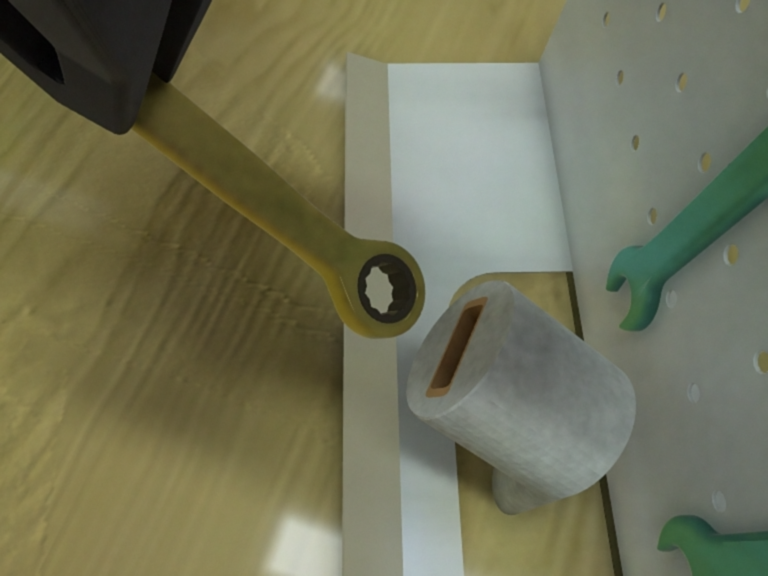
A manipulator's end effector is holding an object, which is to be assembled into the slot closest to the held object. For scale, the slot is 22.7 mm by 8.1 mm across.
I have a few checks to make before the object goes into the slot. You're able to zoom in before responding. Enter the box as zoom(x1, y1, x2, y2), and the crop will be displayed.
zoom(70, 0, 530, 460)
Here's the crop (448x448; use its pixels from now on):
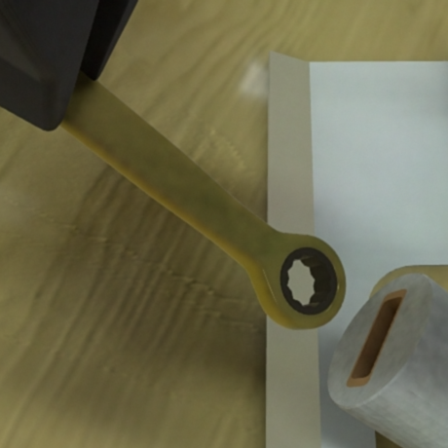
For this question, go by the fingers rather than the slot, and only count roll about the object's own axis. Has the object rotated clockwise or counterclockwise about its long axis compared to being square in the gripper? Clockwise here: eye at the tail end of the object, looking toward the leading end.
counterclockwise
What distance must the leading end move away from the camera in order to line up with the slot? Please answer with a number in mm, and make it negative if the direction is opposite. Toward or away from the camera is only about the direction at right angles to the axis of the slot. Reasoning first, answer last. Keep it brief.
Leading end at (334, 308), slot at (376, 336)
Gap along the axis ≈ 12.5 mm
Pushed straight in, it lands at (373, 336)
Its miss has a component of 2.9 px away from the camera
Scale that way ≈ 1.8 px/mm
Offset = 2.9 / 1.8 = 1.6 mm
Answer: -1.6
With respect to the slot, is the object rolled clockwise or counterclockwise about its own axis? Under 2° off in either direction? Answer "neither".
neither
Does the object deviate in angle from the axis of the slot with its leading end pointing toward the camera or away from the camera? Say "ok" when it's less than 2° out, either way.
away
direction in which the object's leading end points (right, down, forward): [0.71, 0.58, 0.41]
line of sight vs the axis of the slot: 64°
